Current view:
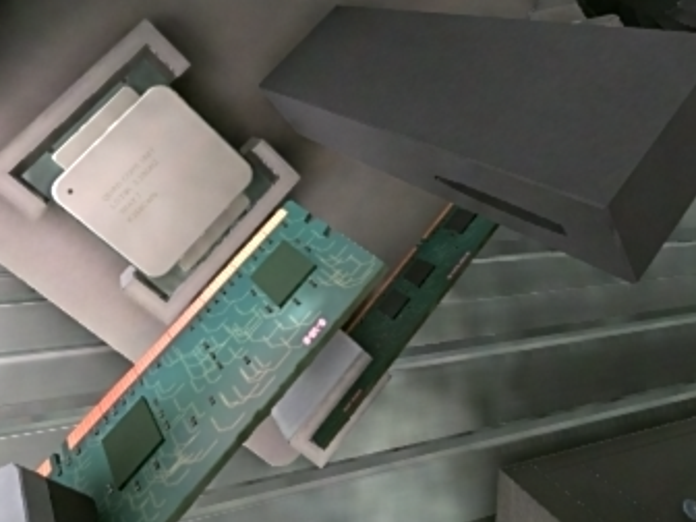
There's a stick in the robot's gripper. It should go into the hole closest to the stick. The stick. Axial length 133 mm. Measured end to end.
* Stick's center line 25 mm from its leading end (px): (236, 338)
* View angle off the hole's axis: 70 degrees
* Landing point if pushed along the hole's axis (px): (423, 126)
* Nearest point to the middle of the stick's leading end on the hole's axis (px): (411, 304)
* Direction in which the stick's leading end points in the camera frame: [0.67, -0.71, 0.22]
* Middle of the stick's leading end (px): (333, 229)
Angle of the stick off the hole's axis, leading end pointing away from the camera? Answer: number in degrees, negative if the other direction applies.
0
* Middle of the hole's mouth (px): (492, 201)
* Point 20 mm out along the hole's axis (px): (431, 279)
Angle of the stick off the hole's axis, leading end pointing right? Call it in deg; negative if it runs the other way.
1
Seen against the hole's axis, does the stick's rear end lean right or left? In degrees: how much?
1 degree left
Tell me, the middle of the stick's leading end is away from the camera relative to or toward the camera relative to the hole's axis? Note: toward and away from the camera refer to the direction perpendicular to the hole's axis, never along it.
Toward
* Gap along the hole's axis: 26.2 mm
